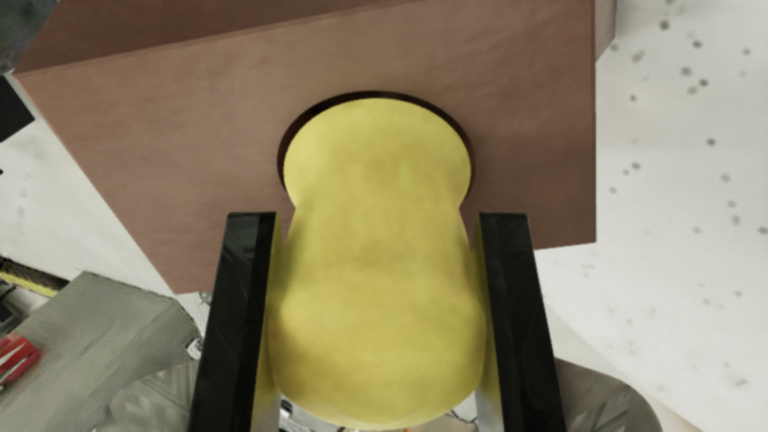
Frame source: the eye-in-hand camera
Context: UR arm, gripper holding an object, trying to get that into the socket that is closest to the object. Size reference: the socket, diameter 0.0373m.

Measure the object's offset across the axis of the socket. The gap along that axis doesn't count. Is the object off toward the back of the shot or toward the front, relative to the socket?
Toward the front

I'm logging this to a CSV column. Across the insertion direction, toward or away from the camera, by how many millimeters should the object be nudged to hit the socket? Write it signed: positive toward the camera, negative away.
-0.7

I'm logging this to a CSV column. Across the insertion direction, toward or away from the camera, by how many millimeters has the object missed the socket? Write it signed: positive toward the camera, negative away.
0.7

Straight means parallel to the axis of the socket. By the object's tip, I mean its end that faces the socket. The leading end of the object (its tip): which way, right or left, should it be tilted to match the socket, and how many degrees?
Right, 2°

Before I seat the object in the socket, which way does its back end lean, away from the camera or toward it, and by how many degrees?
Toward the camera, by 5 degrees.

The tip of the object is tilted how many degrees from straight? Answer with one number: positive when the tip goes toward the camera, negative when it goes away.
-5°
